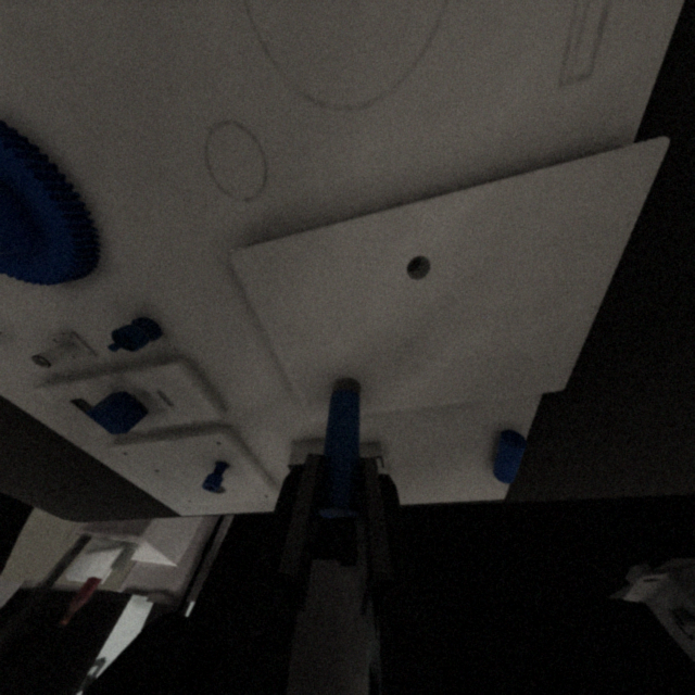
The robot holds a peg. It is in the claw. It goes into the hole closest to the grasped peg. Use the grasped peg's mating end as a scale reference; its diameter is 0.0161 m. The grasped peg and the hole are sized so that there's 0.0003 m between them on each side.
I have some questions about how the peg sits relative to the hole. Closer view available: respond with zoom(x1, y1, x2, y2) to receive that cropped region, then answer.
zoom(230, 320, 430, 520)
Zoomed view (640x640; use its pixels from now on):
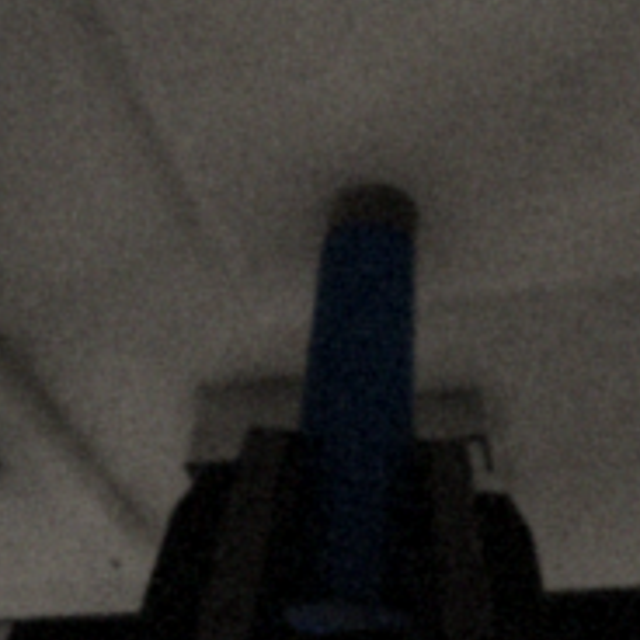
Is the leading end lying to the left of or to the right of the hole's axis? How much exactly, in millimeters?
left, 1 mm
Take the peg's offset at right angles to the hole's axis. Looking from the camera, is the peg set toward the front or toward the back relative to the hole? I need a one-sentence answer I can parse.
It is set toward the front.
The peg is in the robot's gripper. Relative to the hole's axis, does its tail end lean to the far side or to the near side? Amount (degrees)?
far side, 10.0 degrees
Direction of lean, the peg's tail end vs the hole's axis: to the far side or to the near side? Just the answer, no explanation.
far side
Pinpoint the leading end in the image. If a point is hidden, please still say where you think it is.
(368, 245)
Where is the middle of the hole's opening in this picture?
(373, 219)
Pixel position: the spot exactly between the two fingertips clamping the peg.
(350, 530)
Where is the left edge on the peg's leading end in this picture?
(321, 242)
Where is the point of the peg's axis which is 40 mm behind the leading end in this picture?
(351, 517)
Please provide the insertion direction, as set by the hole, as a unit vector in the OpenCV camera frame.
[0.04, -0.53, 0.85]
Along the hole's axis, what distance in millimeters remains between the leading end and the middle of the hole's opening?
9 mm
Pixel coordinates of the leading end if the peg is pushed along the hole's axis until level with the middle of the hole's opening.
(370, 210)
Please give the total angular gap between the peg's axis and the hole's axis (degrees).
10.0 degrees
